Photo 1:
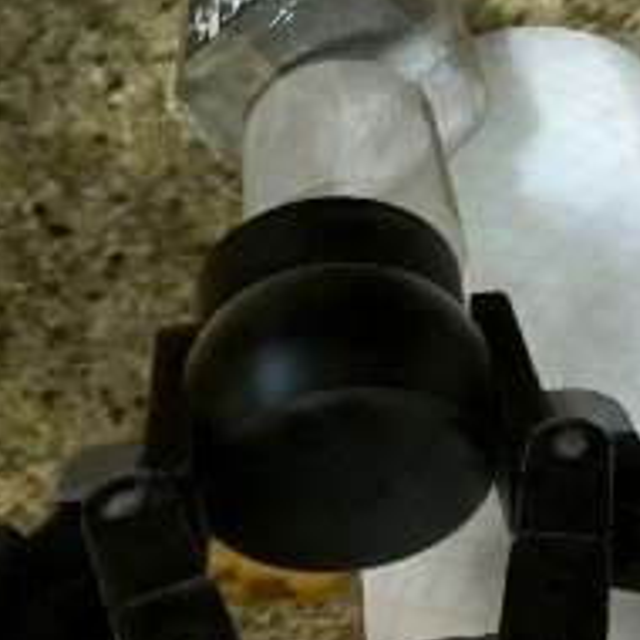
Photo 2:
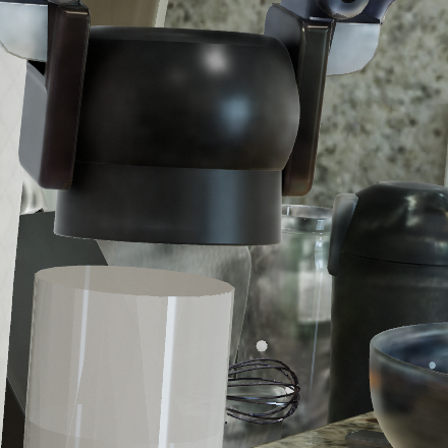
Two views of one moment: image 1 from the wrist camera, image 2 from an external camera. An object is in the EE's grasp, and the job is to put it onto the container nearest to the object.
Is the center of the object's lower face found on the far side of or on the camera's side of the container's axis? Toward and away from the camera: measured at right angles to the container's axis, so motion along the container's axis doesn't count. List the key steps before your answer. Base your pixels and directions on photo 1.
Photo 1: leading end at (329, 294), container at (357, 266)
Photo 2: leading end at (167, 238), container at (135, 280)
Let g be the gap along the axis, d the offset away from photo 1's camera, and s the offset to the right in photo 1
s ≈ -5.7 mm
In photo 1 it looks 4.3 mm out along the axis: 0.65 g + 0.76 d + 0.02 s = 4.3
In photo 2 it looks 9.2 mm out along the axis: 0.99 g + 0.13 d - 0.05 s = 9.2
Solving: g = 9.3 mm, d = -2.1 mm
Answer: camera's side
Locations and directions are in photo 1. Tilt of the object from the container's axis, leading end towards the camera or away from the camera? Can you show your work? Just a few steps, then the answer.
If it were straight, the object would be seen about 42° from end-on
It's seen about 46° from end-on
Its rear end leans 46 - 42 = 4° away from the camera, so its leading end points towards the camera
Answer: towards
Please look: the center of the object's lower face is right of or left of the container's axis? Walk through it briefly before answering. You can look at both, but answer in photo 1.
Leading end at (329, 294), container at (357, 266)
Gap along the axis ≈ 9.3 mm
Pushed straight on, it lands at (326, 261)
Its miss has a component of 31.0 px left
Scale that way ≈ 5.4 px/mm
Offset = 31.0 / 5.4 = 5.7 mm
Answer: left
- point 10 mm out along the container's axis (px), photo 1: (362, 302)
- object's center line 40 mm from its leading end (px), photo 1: (348, 483)
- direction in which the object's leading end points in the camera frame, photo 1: [-0.16, -0.65, 0.75]
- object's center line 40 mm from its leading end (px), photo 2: (175, 46)
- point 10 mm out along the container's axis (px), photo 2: (138, 233)
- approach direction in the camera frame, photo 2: [-0.08, 0.98, 0.16]
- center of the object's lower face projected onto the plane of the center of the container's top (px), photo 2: (164, 282)
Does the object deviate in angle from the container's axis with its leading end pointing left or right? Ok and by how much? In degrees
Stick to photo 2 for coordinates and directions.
right, 2 degrees
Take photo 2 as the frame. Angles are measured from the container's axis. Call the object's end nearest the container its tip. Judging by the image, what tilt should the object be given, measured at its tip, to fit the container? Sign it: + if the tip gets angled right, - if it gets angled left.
-2°
